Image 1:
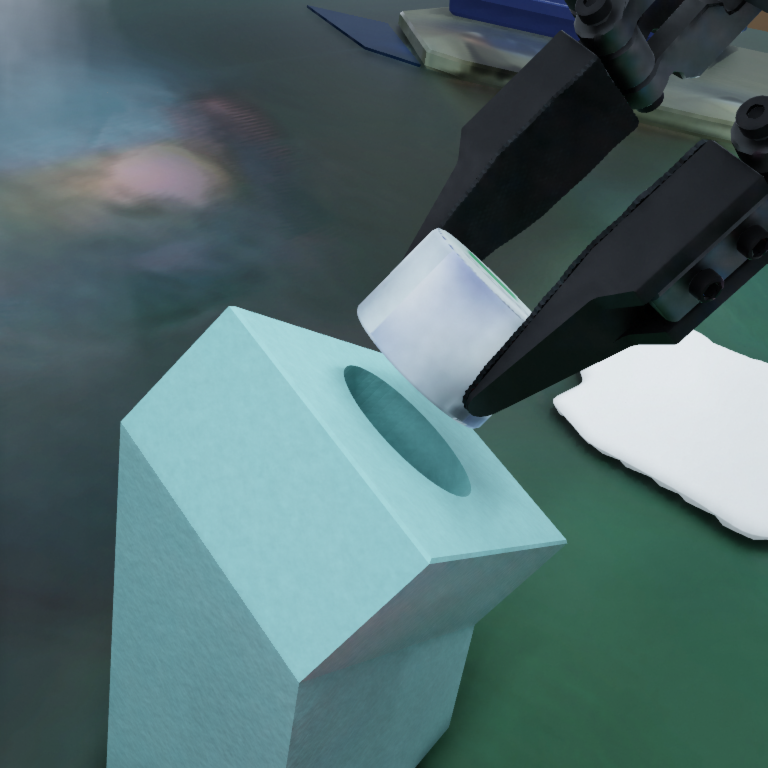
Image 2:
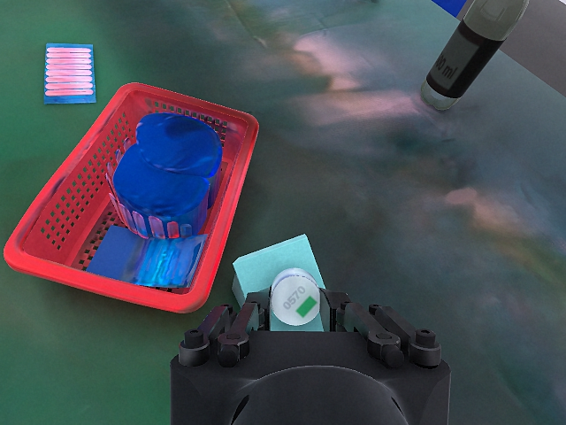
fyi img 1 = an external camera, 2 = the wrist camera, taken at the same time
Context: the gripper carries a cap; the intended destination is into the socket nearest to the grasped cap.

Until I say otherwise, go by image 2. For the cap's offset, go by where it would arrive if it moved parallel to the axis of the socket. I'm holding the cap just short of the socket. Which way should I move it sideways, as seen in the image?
Left.

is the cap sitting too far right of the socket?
yes

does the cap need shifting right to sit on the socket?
no

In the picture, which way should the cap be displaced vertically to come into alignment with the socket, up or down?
Down

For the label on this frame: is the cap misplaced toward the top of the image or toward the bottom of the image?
Top

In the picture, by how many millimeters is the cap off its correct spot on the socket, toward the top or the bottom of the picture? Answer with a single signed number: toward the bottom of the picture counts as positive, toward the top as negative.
-8.5 mm
